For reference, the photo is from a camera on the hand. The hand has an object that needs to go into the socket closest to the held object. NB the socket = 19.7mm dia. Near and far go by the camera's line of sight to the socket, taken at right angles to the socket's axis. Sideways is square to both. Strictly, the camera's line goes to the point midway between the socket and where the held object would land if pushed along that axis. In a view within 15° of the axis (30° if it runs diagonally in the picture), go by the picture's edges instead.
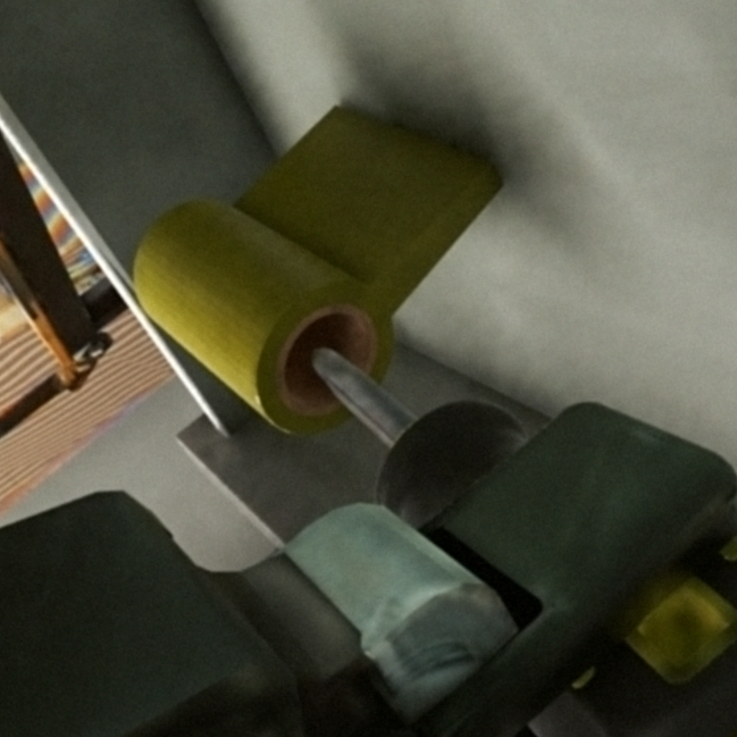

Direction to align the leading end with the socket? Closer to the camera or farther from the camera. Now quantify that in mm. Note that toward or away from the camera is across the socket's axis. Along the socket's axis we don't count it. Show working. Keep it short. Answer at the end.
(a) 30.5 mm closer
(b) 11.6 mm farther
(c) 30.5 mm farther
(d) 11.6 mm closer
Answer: Leading end at (314,352), socket at (328,361)
Gap along the axis ≈ 8.4 mm
Pushed straight in, it lands at (289,334)
Its miss has a component of 46.7 px closer to the camera
Scale that way ≈ 4.01 px/mm
Offset = 46.7 / 4.01 = 11.6 mm
Answer: b
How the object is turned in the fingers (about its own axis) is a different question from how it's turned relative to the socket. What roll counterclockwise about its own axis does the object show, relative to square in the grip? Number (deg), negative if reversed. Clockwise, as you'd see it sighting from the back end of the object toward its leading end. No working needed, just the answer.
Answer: +10
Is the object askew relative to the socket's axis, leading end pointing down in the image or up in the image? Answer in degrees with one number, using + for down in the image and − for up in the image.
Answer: -4
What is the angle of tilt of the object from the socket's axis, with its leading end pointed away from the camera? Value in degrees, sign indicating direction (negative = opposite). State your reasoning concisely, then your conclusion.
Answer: Leading end at (314,352)
50 mm back along its center line: (476,502)
If it were straight, that would be at (509,493)
The difference has a component of 19.2 px closer to the camera
At about 4.16 px/mm, that's 19.2 / 4.16 = 4.6 mm
Its back end leans asin(4.6 / 50) = 5° that way, so its leading end points farther from the camera
Answer: +5
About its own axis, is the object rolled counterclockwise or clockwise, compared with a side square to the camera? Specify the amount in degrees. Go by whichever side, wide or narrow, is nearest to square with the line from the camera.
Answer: Clockwise, 4°
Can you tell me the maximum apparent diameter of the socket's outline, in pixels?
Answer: 103 px
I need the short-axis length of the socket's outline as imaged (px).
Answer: 74 px
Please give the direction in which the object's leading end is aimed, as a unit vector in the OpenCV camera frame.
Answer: [-0.45, -0.46, 0.76]
